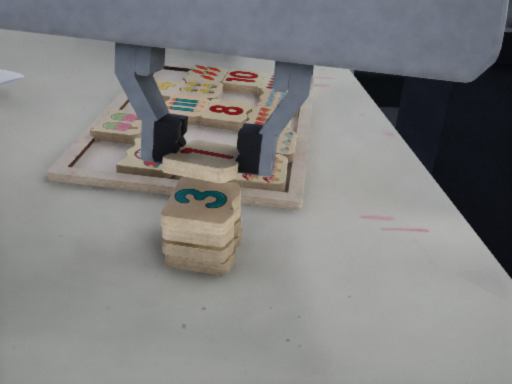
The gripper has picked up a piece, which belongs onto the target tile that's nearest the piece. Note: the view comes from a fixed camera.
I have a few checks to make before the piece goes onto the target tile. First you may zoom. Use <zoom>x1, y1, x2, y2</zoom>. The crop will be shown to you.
<zoom>140, 100, 330, 290</zoom>
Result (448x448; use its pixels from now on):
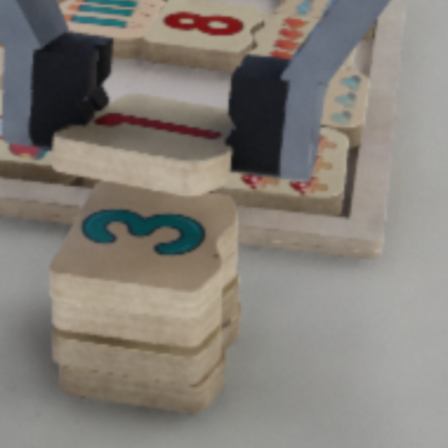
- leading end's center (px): [164, 158]
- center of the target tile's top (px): [151, 232]
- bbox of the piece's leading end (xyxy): [46, 122, 271, 200]
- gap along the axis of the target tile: 13.9 mm
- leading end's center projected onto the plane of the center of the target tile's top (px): [162, 228]
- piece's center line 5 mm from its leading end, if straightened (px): [165, 132]
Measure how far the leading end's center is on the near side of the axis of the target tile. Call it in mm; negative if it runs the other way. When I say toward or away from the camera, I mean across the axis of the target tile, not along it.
-1.4
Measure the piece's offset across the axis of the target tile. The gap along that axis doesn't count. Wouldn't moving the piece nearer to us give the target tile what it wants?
Yes
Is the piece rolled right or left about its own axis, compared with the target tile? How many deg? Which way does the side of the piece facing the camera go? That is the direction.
9.2° left
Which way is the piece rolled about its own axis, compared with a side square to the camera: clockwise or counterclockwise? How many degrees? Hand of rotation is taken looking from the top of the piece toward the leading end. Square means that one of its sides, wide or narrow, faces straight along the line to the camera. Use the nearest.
19.3° clockwise
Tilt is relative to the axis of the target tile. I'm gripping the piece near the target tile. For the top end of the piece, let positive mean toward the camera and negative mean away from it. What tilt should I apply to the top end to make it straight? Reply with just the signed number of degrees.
9.6
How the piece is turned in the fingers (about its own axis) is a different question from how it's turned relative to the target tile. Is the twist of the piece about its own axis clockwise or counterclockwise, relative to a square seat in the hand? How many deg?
9.2° clockwise
